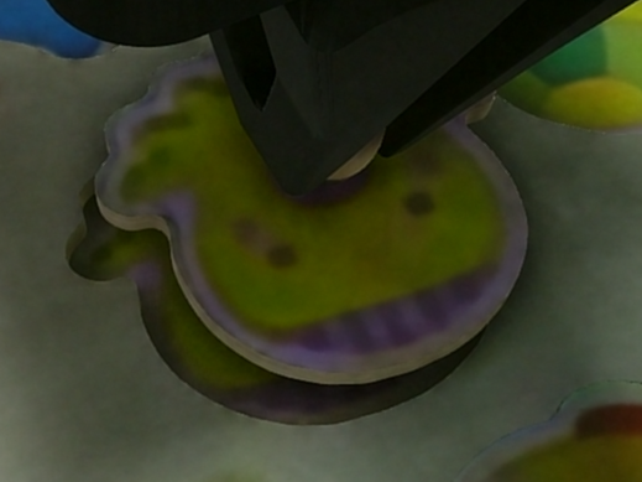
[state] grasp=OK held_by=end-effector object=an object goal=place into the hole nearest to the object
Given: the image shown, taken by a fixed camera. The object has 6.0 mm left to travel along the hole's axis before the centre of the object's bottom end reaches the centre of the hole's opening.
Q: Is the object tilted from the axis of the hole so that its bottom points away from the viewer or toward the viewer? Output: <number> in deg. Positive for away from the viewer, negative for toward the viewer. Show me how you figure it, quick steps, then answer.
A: Bottom at (319, 181)
10 mm back along its center line: (326, 136)
If it were straight, that would be at (322, 131)
The difference has a component of 5.0 px toward the viewer
At about 5.73 px/mm, that's 5.0 / 5.73 = 0.9 mm
Its back end leans asin(0.9 / 10) = 5° that way, so its bottom points away from the viewer
=> +5
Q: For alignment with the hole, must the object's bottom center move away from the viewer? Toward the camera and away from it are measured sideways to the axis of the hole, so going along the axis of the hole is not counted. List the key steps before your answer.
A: Bottom at (319, 181), hole at (287, 227)
Gap along the axis ≈ 6.0 mm
Pushed straight in, it lands at (317, 208)
Its miss has a component of 20.4 px away from the viewer
Scale that way ≈ 5.57 px/mm
Offset = 20.4 / 5.57 = 3.7 mm
=> no
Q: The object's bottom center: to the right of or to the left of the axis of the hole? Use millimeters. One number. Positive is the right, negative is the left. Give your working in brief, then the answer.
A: Bottom at (319, 181), hole at (287, 227)
Gap along the axis ≈ 6.0 mm
Pushed straight in, it lands at (317, 208)
Its miss has a component of 28.7 px to the right
Scale that way ≈ 7.09 px/mm
Offset = 28.7 / 7.09 = 4.0 mm
=> +4.0
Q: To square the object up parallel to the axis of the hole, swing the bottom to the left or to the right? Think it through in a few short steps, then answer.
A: Bottom at (319, 181)
10 mm back along its center line: (326, 136)
If it were straight, that would be at (322, 131)
The difference has a component of 4.0 px to the right
At about 7.74 px/mm, that's 4.0 / 7.74 = 0.5 mm
Its back end leans asin(0.5 / 10) = 3° that way, so its bottom points to the left
=> right
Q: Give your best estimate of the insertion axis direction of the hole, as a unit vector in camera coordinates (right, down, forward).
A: [0.04, 0.56, 0.83]
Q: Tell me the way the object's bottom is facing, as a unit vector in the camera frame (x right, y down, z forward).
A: [0.00, 0.48, 0.88]
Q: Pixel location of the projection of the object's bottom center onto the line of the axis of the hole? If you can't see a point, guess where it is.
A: (288, 200)
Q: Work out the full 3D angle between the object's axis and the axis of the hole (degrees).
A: 6
